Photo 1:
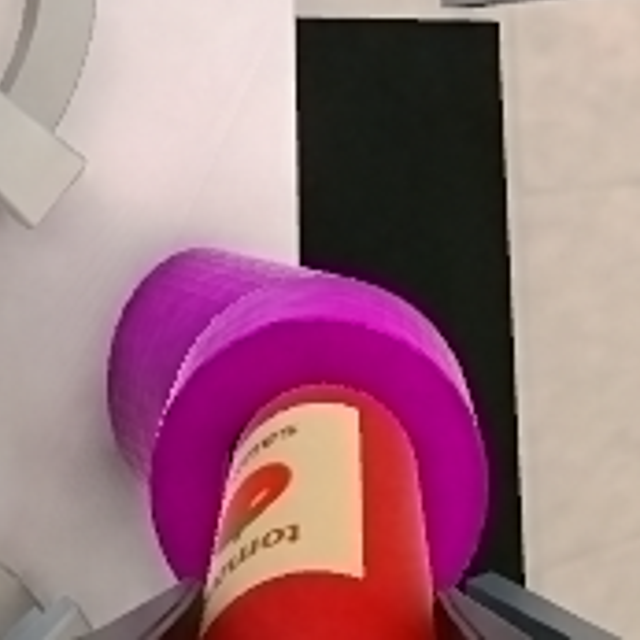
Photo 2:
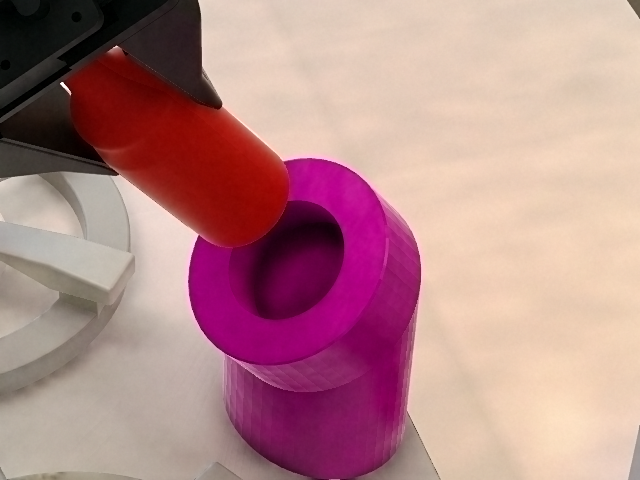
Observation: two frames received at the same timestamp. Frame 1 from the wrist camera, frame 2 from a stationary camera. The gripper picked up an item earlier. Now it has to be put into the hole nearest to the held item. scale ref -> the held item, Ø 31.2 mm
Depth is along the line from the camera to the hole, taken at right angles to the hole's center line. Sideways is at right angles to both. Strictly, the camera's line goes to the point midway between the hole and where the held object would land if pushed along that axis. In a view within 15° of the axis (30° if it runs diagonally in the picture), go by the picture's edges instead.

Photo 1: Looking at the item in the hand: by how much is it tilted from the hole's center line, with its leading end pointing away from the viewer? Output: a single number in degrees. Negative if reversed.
0
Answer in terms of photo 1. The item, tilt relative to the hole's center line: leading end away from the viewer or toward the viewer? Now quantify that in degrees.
0°
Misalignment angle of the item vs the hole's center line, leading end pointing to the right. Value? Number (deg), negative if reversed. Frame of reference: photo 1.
1
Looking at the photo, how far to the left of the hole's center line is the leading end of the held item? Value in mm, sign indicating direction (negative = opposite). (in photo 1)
-1.0
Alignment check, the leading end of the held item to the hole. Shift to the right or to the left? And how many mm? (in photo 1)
left, 1.0 mm
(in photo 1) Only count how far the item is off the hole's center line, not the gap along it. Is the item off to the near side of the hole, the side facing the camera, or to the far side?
near
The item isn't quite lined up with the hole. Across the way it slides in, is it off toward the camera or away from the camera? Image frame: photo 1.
toward
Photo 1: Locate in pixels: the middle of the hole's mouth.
(318, 487)
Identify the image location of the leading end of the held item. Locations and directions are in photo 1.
(324, 472)
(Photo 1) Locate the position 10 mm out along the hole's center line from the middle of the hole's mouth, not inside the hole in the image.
(317, 516)
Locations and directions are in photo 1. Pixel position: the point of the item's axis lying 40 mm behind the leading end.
(318, 626)
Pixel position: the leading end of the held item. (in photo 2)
(242, 197)
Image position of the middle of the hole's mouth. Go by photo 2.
(285, 259)
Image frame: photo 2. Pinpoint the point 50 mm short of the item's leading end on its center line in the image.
(153, 125)
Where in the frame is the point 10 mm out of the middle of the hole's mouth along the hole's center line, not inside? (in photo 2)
(269, 246)
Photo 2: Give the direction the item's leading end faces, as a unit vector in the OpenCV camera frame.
[0.44, 0.37, 0.82]
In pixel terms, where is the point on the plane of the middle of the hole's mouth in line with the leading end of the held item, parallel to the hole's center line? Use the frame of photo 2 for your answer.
(273, 224)
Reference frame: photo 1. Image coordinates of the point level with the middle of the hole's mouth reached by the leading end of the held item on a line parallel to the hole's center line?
(325, 420)
